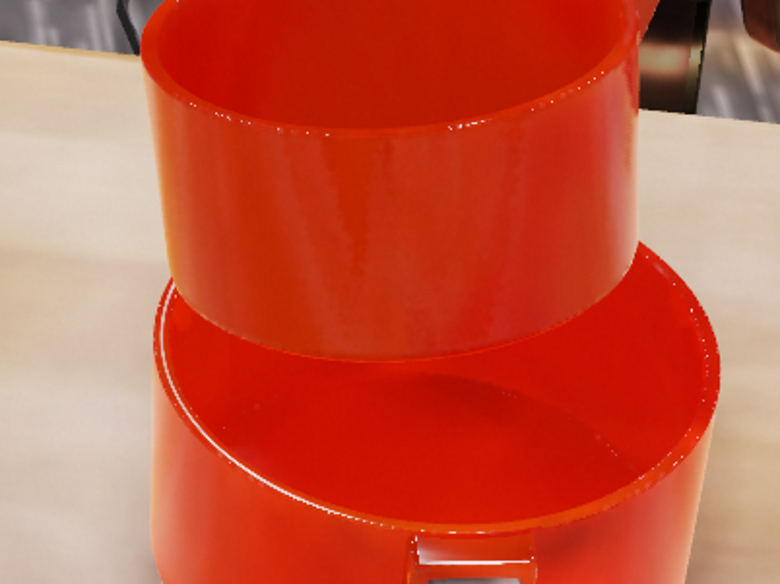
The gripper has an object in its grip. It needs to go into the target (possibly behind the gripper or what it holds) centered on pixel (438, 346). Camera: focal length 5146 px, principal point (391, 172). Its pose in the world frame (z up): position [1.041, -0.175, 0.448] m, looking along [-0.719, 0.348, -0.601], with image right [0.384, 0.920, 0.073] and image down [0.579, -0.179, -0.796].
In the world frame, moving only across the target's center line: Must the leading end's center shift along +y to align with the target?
yes

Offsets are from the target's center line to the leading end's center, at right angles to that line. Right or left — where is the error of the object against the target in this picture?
Left

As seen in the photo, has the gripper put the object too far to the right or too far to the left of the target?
It has put it too far to the left.

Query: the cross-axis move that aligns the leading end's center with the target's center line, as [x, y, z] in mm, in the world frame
[5.4, 3.3, 0.0]

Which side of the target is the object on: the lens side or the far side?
the far side

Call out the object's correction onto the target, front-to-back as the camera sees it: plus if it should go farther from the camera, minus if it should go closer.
-3.4 mm

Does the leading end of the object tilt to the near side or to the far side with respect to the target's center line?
near side

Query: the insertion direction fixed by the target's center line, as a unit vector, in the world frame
[0.00, 0.00, -1.00]

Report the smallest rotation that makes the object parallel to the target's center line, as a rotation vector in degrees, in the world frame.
[-3, 13, 0]
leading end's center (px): (404, 258)
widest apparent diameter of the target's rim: 536 px
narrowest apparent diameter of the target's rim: 336 px
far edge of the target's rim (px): (453, 184)
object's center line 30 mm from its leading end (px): (389, 43)
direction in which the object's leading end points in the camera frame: [0.06, 0.90, 0.44]
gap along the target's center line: 0.0110 m
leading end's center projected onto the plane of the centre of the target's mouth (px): (398, 325)
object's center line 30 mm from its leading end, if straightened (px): (422, 67)
